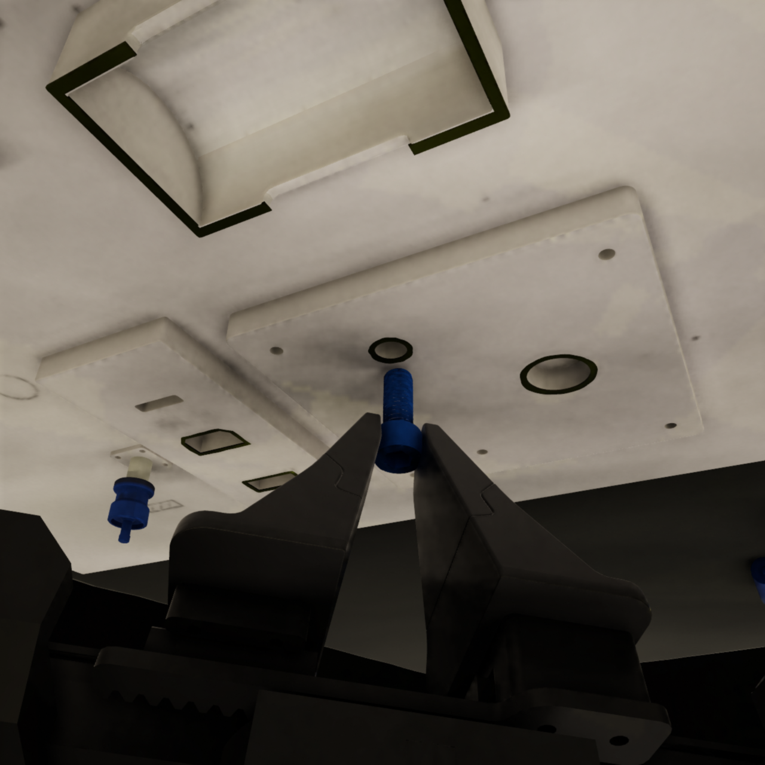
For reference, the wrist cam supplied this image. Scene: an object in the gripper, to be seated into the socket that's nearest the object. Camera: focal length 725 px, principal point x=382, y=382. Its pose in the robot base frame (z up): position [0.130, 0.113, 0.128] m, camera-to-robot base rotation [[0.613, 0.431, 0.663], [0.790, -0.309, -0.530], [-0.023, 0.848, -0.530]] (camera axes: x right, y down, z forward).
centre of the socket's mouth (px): x=390, y=350
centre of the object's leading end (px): x=398, y=378
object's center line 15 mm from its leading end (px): x=398, y=418
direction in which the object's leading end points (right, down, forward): [0.02, -0.73, 0.68]
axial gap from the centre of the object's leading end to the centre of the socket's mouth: 3.5 mm
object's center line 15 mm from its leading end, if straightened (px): x=397, y=424
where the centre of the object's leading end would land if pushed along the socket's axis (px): x=398, y=367

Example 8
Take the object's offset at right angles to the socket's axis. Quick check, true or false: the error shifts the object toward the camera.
False

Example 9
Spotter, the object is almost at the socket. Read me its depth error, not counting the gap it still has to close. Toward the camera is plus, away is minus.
-8.4 mm

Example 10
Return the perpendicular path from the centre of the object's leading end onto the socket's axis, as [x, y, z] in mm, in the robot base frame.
[-8.0, 3.4, 0.0]

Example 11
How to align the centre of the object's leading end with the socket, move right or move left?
left

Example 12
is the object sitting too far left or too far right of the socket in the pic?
too far right

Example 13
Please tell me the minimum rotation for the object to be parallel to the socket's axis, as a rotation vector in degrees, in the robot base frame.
[7, 8, 0]

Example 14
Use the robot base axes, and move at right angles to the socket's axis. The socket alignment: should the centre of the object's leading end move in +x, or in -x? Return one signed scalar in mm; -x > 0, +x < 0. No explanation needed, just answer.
8.0

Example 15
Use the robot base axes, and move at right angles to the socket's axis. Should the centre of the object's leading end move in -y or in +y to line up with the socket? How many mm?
3.4 mm +y

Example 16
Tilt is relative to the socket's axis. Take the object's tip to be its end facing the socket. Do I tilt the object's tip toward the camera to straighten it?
Yes.

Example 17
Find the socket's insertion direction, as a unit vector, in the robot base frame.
[0.00, 0.00, -1.00]

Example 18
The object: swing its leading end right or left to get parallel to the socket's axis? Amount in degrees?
0°
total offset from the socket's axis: 8.7 mm
